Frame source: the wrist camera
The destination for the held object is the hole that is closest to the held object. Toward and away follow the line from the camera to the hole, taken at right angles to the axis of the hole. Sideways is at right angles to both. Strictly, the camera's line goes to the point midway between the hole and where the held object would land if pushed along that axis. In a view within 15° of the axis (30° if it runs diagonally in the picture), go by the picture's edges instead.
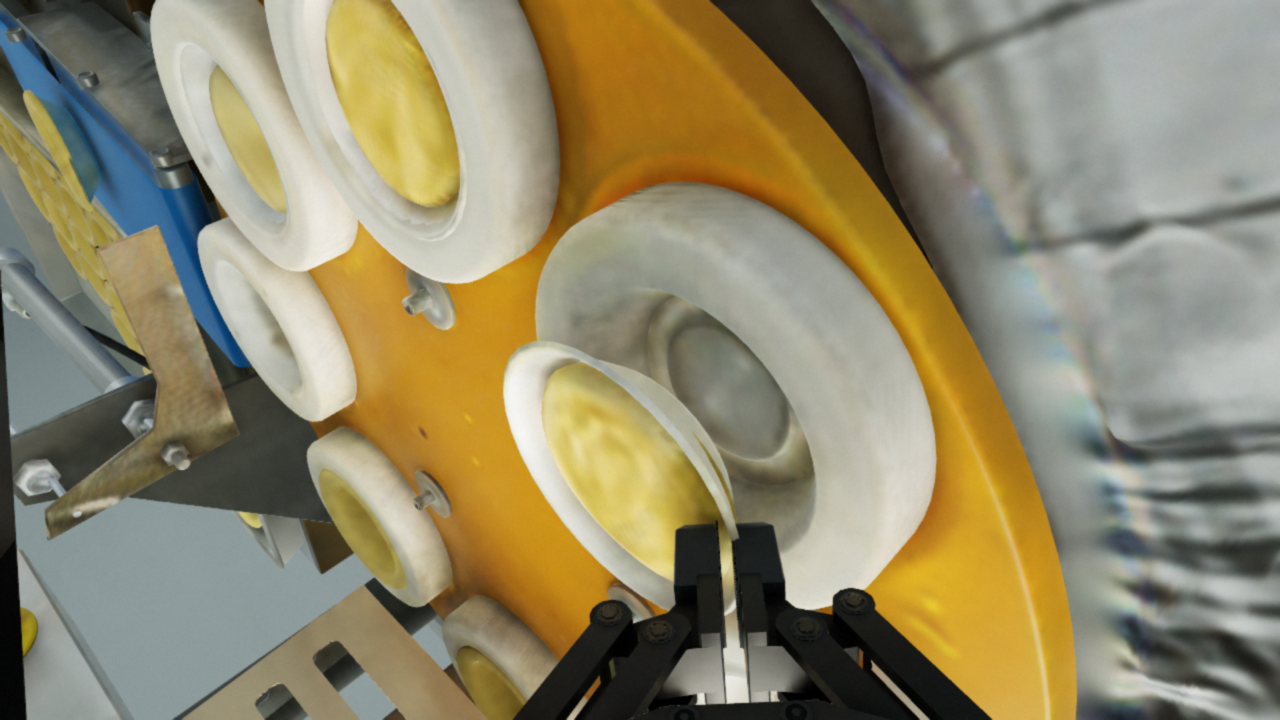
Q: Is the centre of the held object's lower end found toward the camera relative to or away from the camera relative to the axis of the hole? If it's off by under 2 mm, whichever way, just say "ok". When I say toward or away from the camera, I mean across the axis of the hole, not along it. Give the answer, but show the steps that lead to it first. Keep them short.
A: Leading end at x=655, y=450, hole at x=686, y=428
Gap along the axis ≈ 4.4 mm
Pushed straight in, it lands at x=667, y=441
Its miss has a component of 22.0 px away from the camera
Scale that way ≈ 2.33 px/mm
Offset = 22.0 / 2.33 = 9.4 mm
Answer: away

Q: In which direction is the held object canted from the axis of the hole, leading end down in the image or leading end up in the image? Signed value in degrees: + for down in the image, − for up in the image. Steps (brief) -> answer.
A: Leading end at x=655, y=450
10 mm back along its center line: x=625, y=475
If it were straight, that would be at x=625, y=473
The difference has a component of 1.7 px down in the image
At about 4.39 px/mm, that's 1.7 / 4.39 = 0.4 mm
Its tail end leans asin(0.4 / 10) = 2° that way, so its leading end points up in the image
Answer: -2

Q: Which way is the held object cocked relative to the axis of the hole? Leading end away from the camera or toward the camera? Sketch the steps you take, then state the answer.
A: If it were straight, the held object would be seen about 59° from end-on
It's seen about 62° from end-on
Its tail end leans 62 - 59 = 3° away from the camera, so its leading end points toward the camera
Answer: toward

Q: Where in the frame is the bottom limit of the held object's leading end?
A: x=722, y=533

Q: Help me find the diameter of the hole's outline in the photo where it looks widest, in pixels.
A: 312 px

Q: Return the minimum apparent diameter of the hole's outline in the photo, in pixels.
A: 171 px

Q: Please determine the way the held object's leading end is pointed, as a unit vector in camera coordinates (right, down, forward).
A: [0.69, -0.51, 0.52]

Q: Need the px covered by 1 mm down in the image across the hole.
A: 4.4
